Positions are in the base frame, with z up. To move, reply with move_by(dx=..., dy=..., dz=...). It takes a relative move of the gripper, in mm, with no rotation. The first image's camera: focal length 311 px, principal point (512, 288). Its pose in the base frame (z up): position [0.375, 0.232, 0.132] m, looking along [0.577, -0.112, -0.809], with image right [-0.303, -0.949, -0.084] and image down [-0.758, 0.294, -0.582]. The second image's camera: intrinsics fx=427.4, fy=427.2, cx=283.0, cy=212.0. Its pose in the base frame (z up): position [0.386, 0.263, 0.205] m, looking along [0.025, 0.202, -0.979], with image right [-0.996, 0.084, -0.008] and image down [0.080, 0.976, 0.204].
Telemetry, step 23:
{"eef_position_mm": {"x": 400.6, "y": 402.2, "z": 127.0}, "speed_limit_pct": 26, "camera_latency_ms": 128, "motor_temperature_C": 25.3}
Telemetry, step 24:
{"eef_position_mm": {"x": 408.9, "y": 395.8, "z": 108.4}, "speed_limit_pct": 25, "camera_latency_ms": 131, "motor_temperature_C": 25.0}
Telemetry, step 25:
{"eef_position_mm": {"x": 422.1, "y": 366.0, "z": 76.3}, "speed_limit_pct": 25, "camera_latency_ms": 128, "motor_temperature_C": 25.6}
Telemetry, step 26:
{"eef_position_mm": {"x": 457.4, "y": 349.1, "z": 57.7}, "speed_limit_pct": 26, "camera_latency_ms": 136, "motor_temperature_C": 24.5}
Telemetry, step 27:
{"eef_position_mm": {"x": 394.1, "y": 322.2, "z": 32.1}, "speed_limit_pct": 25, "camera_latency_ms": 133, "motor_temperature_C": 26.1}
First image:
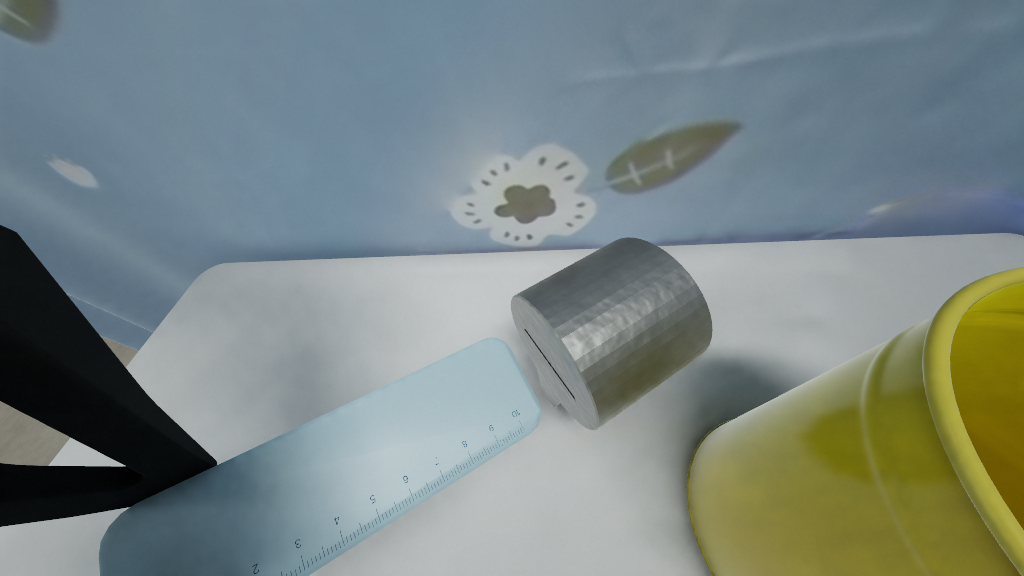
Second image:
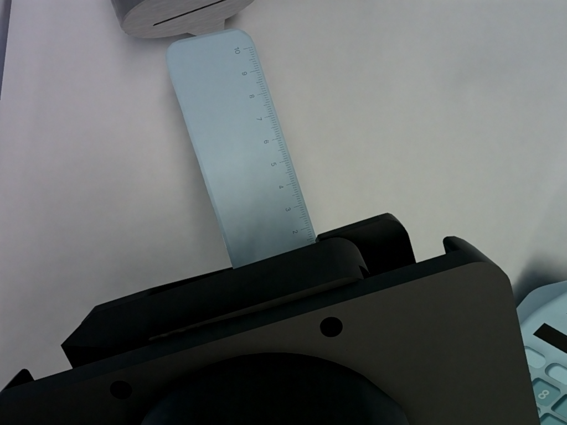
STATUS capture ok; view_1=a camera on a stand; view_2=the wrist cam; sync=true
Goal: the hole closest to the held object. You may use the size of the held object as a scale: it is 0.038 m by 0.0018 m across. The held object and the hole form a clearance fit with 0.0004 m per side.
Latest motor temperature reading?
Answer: 26.1 C

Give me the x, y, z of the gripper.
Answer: {"x": 394.1, "y": 322.2, "z": 32.1}

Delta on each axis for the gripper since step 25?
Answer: {"x": -28.0, "y": -43.8, "z": -44.2}
